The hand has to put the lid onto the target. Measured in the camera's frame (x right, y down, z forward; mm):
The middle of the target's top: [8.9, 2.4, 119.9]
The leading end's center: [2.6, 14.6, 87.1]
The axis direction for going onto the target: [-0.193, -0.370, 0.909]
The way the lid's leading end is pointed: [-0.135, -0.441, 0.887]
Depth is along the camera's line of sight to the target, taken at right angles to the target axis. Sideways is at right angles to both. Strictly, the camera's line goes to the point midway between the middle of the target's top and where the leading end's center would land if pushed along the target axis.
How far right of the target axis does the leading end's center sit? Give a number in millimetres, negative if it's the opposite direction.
-11

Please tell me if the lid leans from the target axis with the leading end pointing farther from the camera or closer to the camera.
closer

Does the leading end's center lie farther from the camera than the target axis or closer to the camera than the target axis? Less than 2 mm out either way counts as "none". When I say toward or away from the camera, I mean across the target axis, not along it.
closer

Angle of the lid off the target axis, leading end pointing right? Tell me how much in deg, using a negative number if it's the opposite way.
+5
